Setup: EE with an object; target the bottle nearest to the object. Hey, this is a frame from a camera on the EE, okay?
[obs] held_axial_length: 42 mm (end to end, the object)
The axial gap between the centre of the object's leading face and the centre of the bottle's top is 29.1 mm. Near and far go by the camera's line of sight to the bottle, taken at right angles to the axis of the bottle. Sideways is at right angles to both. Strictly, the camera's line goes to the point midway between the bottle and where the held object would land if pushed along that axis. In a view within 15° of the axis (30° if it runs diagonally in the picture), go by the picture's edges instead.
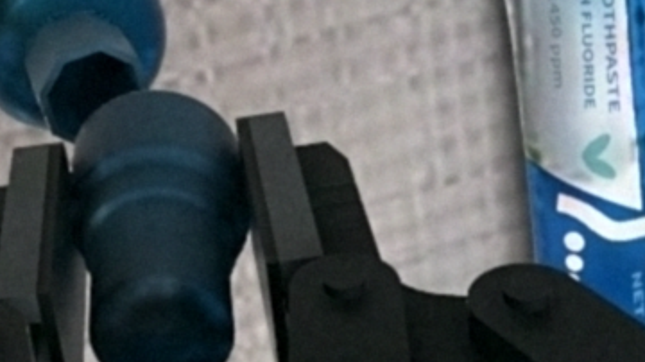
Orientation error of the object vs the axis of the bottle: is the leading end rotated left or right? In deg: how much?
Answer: 12 degrees right

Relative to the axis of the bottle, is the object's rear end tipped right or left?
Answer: left

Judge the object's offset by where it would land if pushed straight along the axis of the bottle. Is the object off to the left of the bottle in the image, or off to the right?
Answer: It's off to the right.

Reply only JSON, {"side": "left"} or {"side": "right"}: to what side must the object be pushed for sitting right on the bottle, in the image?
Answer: {"side": "left"}

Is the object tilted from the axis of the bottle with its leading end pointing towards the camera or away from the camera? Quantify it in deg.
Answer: 3 degrees towards
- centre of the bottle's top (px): (95, 96)
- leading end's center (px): (157, 160)
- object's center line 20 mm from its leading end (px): (163, 237)
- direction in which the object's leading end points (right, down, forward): [-0.04, -0.46, 0.89]
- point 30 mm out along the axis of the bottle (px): (131, 168)
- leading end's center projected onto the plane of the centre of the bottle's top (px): (119, 92)
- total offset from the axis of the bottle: 4 mm
